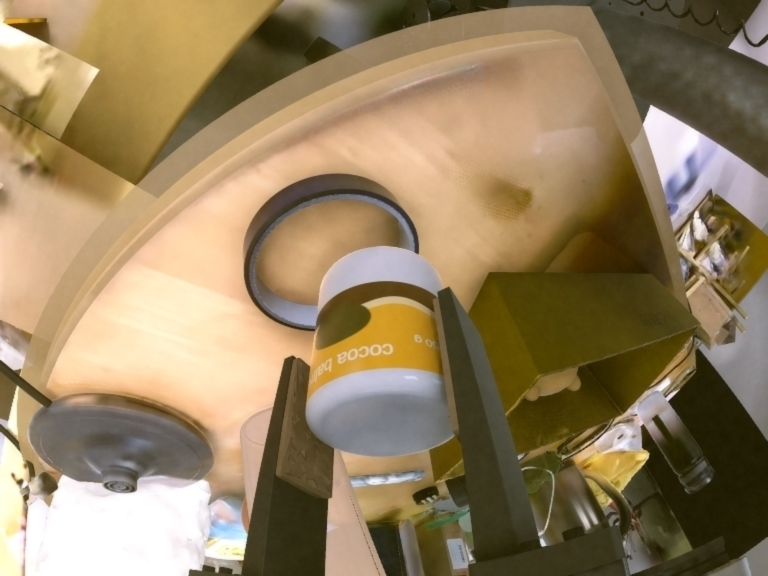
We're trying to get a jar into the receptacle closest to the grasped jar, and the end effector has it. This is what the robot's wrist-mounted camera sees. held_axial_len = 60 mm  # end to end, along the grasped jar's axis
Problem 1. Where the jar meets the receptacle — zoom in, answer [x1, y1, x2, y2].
[80, 126, 530, 576]
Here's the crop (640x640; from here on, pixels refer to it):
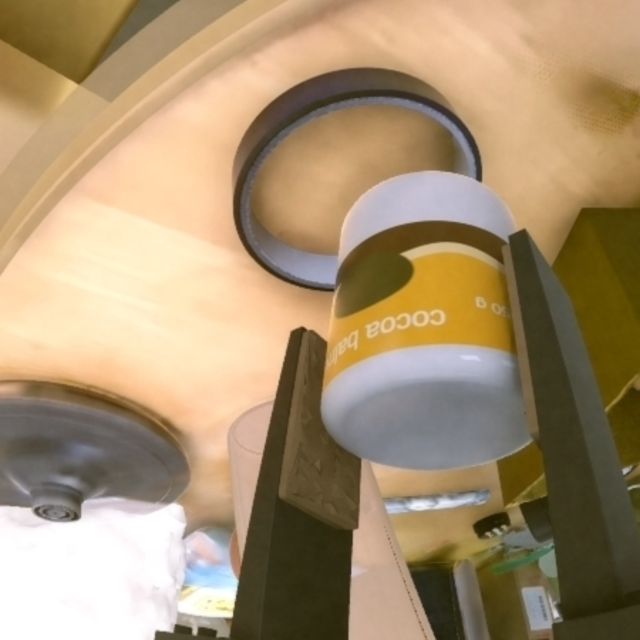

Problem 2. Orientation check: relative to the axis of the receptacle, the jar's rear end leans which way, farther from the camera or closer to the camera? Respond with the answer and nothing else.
Closer

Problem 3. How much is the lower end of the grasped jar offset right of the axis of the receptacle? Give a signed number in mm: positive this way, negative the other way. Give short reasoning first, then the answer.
Leading end at [428, 239], receptacle at [362, 205]
Gap along the axis ≈ 21.4 mm
Pushed straight in, it lands at [408, 193]
Its miss has a component of 46.6 px right
Scale that way ≈ 3.22 px/mm
Offset = 46.6 / 3.22 = 14.5 mm
So: 14.5

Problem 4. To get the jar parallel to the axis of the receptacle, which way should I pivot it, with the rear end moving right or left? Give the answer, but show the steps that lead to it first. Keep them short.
Leading end at [428, 239]
50 mm back along its center line: [437, 392]
If it were straight, that would be at [494, 384]
The difference has a component of 56.0 px left
At about 4.39 px/mm, that's 56.0 / 4.39 = 12.8 mm
Its rear end leans asin(12.8 / 50) = 15° that way, so its leading end points right
So: Right

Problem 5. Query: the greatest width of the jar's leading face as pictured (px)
174

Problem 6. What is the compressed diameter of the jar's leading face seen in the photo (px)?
127
